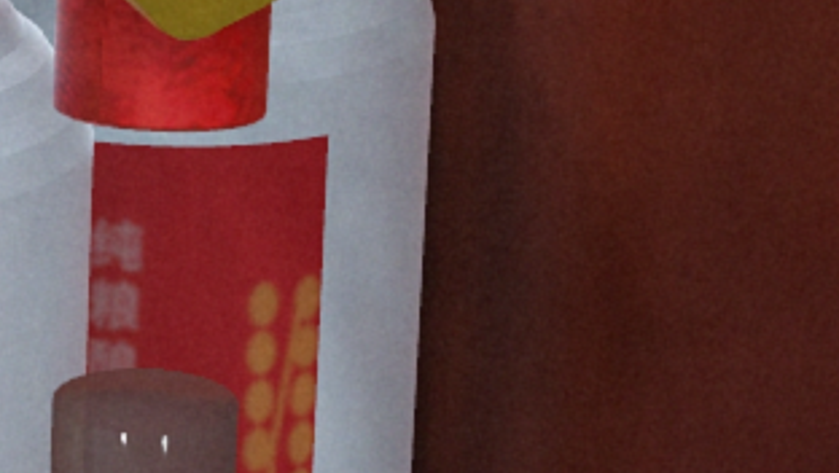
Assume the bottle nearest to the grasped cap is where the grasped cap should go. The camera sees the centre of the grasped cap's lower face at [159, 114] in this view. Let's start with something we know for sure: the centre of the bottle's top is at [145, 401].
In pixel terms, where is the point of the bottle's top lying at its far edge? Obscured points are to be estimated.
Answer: [146, 367]

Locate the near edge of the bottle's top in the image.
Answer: [144, 435]

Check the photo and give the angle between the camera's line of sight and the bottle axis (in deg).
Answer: 68.9°

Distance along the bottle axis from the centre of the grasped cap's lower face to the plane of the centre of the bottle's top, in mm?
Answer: 29.6 mm

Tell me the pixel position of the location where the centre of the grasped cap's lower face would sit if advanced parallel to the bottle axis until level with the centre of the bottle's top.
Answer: [149, 400]

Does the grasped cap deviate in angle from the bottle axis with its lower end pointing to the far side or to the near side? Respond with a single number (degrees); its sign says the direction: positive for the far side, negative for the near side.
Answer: -8.1

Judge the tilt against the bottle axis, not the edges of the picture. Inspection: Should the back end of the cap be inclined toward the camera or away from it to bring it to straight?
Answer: The back end should be inclined 8.1° toward the camera.

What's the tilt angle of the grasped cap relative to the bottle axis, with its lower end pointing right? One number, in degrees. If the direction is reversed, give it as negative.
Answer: -0.3
